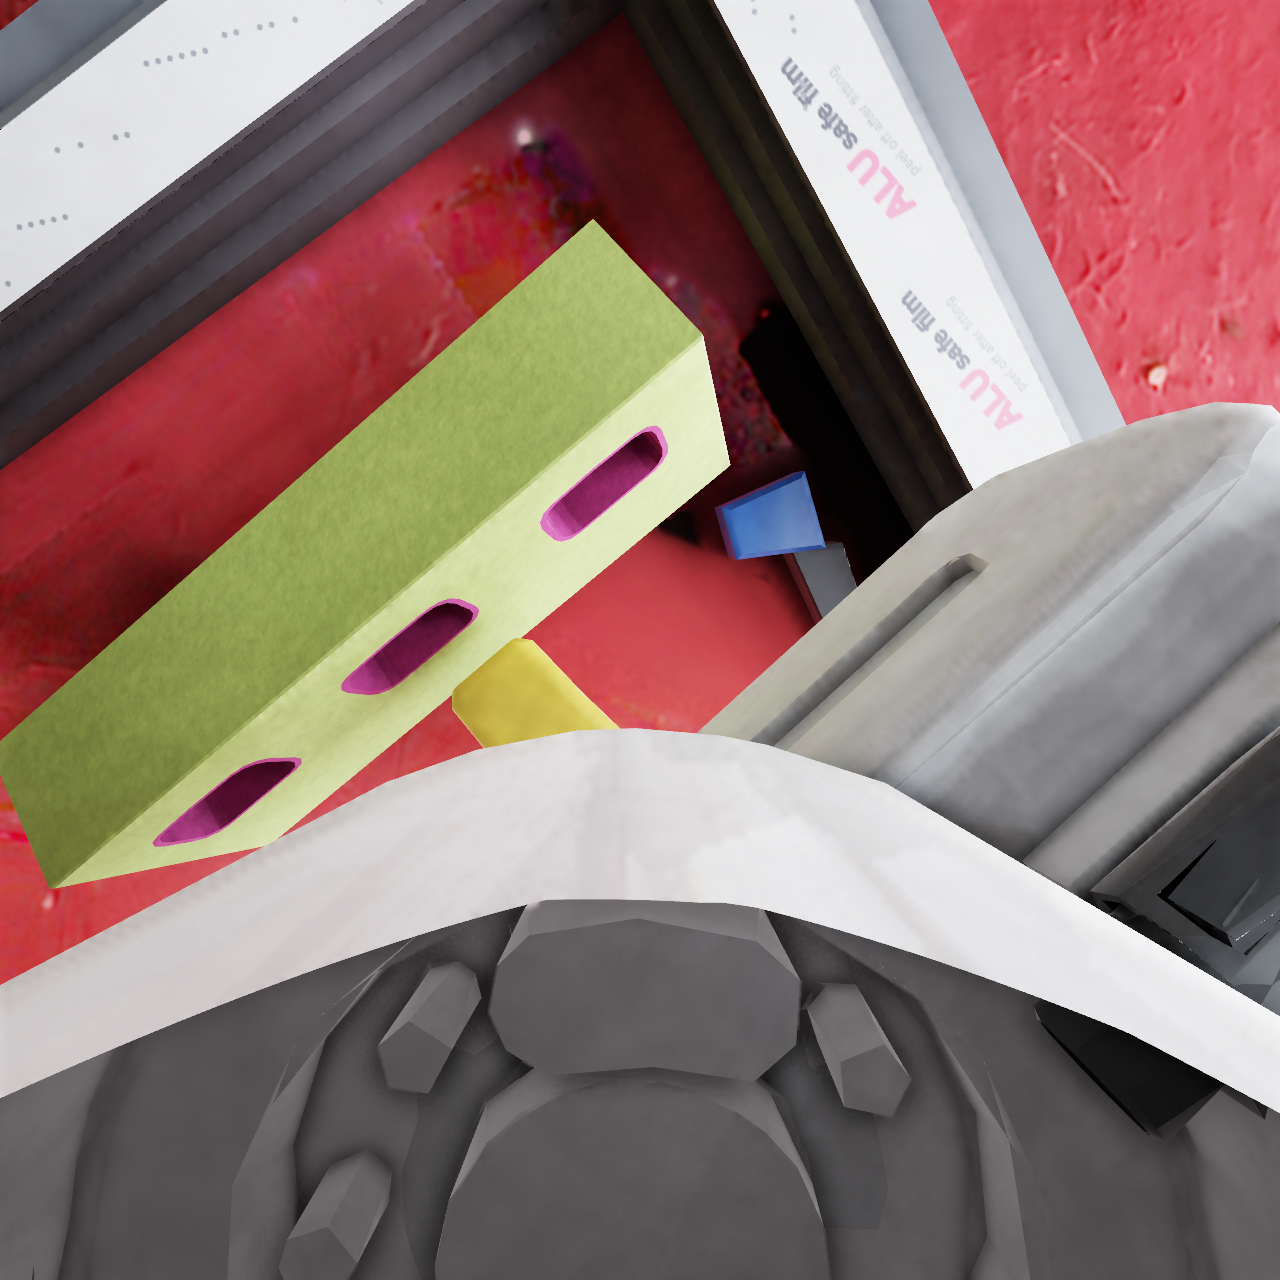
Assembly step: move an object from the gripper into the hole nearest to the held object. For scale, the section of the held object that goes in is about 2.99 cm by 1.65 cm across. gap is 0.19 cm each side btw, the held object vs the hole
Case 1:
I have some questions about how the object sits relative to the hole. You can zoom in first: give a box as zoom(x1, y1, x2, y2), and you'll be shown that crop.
zoom(250, 470, 660, 880)
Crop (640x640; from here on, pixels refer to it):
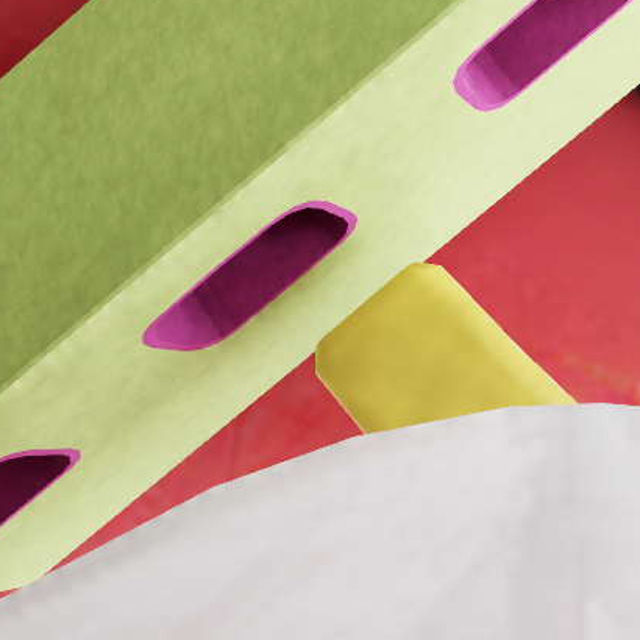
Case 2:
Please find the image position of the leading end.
(369, 306)
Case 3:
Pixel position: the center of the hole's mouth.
(253, 278)
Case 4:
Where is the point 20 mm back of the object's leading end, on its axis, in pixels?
(446, 395)
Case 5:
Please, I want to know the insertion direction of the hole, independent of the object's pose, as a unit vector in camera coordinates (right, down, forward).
[-0.59, -0.77, 0.25]
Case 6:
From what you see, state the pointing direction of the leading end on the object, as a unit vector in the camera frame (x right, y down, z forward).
[-0.67, -0.73, 0.11]
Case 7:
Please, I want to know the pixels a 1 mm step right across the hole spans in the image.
6.4
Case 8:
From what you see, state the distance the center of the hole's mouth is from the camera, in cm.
17.7 cm
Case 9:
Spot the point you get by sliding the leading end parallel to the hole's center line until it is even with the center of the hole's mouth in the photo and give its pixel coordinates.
(331, 252)
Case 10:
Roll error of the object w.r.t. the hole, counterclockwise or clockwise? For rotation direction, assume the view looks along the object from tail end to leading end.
clockwise
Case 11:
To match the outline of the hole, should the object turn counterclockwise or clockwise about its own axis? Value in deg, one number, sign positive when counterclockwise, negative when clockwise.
+13
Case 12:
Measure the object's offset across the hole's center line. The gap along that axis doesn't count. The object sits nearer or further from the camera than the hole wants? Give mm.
Further, 7.5 mm.
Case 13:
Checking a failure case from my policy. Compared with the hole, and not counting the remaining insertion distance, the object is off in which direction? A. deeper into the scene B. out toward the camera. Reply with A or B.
A
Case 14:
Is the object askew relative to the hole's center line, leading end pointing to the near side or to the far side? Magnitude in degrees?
near side, 7°
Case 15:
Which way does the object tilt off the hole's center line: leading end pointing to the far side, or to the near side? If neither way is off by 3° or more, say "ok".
near side
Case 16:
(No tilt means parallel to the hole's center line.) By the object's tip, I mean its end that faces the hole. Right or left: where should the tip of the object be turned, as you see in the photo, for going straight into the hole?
right
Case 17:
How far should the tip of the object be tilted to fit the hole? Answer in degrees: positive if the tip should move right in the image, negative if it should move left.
+6°
